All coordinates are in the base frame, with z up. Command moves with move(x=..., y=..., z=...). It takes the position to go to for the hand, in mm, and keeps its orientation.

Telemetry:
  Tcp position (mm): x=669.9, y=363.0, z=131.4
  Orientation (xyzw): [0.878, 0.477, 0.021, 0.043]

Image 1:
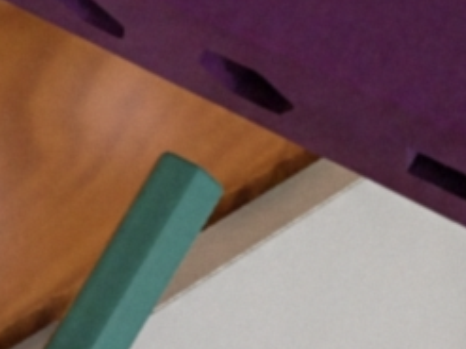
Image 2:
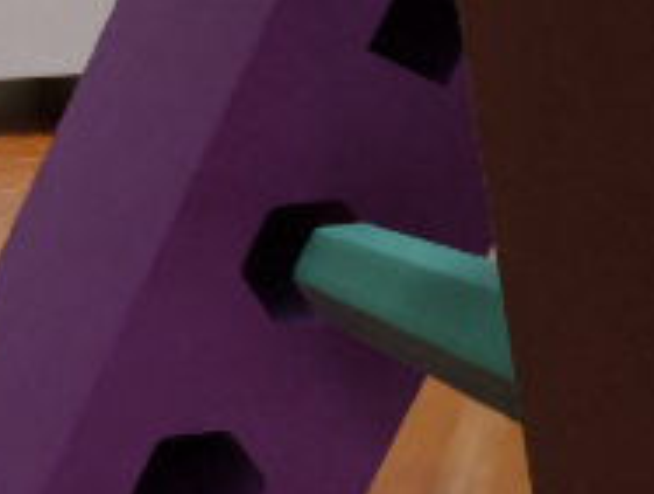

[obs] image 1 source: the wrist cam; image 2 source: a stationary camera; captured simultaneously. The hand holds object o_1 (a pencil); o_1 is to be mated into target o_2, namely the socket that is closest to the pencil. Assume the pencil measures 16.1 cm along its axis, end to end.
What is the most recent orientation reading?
[0.878, 0.477, 0.021, 0.043]
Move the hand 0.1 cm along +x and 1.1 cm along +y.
move(x=670.9, y=374.0, z=131.4)
